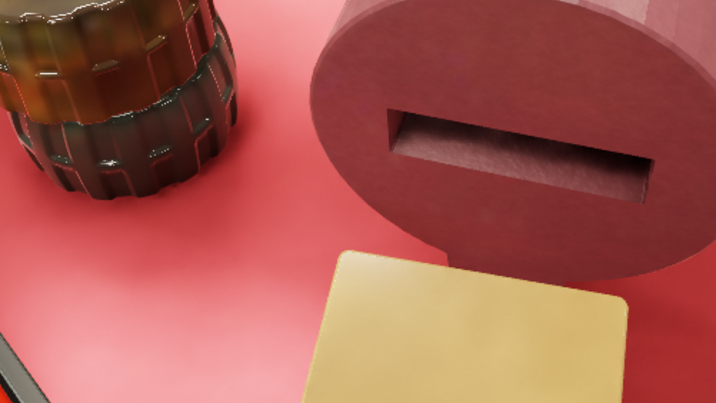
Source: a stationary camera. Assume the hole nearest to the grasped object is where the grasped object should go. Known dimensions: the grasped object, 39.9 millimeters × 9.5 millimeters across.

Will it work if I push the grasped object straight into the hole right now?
No. Tilt the grasped object's rear end 5° to the left and 6° nearer to the camera, pivoting on its leading end. Then slide it straight in.

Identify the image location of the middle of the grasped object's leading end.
[479, 286]

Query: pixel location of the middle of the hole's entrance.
[513, 155]

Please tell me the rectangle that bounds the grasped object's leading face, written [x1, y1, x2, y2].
[340, 247, 629, 325]

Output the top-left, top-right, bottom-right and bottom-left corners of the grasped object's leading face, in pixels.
[340, 247], [629, 297], [619, 325], [346, 276]

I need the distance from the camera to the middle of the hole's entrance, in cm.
15.6 cm

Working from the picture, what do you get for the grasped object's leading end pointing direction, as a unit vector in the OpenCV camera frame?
[0.24, -0.80, 0.55]

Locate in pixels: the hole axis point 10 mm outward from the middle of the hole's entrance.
[500, 204]

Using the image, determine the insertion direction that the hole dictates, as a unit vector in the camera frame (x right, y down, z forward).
[0.33, -0.72, 0.61]

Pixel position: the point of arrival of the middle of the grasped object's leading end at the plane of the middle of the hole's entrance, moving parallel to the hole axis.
[514, 155]
